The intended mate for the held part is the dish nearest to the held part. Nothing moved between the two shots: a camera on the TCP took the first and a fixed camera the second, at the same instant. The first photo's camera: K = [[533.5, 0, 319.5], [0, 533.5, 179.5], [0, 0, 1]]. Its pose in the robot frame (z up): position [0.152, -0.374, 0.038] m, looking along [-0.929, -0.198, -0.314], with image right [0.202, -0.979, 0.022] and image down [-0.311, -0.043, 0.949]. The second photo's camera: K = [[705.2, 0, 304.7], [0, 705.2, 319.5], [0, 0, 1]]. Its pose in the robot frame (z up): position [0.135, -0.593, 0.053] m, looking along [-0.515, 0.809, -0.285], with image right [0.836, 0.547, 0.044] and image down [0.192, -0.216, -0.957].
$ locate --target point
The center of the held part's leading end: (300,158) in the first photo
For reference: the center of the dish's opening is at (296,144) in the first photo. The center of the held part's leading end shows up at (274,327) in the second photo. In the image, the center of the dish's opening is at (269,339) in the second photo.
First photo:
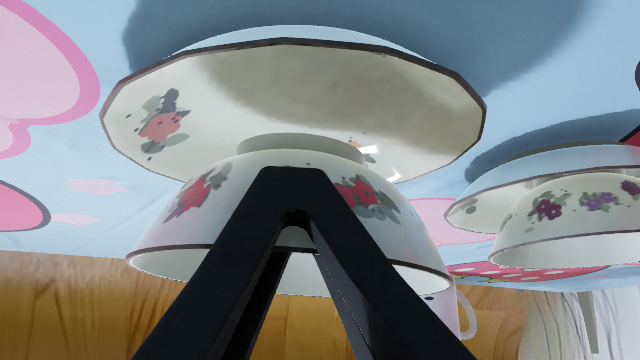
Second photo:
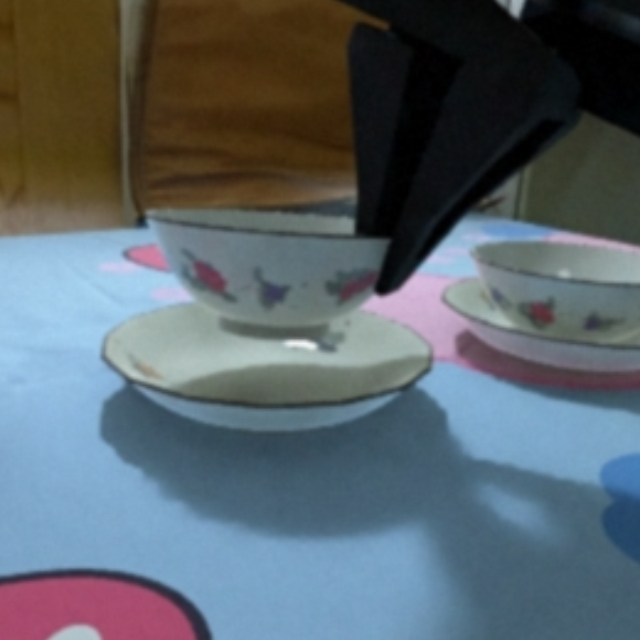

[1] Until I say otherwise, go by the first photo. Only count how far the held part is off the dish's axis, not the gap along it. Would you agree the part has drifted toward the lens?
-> Yes
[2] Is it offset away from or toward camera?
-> Toward
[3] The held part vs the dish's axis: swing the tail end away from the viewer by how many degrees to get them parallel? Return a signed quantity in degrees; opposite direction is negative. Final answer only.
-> 0
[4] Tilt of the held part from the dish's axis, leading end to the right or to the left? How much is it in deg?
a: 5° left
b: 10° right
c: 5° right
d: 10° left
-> c
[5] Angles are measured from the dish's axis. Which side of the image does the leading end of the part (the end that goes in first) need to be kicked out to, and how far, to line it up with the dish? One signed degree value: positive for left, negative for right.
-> 5°
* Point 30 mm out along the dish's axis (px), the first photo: (297,238)
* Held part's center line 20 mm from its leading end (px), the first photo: (295,221)
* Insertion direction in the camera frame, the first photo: [-0.02, -0.95, 0.31]
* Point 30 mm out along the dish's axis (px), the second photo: (272,256)
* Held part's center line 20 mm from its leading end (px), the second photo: (277,270)
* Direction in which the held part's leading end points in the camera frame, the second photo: [-0.07, 0.98, 0.21]
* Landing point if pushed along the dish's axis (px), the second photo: (273,341)
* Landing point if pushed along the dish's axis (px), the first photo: (300,141)
